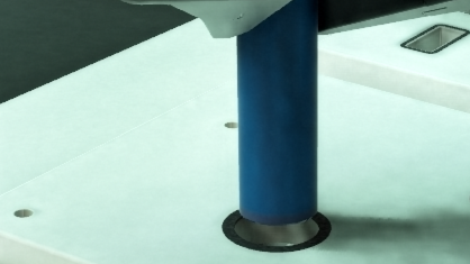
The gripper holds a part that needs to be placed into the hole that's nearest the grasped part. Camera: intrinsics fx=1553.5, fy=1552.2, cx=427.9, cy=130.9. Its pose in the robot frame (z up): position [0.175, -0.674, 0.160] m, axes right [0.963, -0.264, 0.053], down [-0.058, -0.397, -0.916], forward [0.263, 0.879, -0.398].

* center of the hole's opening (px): x=276, y=226
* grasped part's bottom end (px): x=278, y=212
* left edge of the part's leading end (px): x=239, y=212
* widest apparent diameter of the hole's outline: 85 px
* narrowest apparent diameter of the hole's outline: 38 px
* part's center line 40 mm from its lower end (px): x=277, y=19
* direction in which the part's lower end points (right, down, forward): [-0.02, 0.95, 0.32]
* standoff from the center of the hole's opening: 3 mm
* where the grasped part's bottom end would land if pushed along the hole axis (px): x=278, y=226
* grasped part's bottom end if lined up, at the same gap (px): x=277, y=211
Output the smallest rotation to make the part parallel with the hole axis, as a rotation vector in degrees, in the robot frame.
[5, 0, 0]
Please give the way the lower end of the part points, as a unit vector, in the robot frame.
[0.01, -0.09, -1.00]
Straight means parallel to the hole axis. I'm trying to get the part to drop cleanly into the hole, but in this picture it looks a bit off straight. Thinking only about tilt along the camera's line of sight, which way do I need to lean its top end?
Toward the camera
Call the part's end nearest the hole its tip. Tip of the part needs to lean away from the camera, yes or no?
Yes
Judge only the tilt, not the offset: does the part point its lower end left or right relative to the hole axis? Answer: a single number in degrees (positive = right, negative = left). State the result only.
1.3
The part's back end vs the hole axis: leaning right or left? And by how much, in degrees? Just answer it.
left, 1.3 deg
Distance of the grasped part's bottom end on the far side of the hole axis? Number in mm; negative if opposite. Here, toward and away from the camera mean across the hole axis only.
0
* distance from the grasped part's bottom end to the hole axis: 0 mm
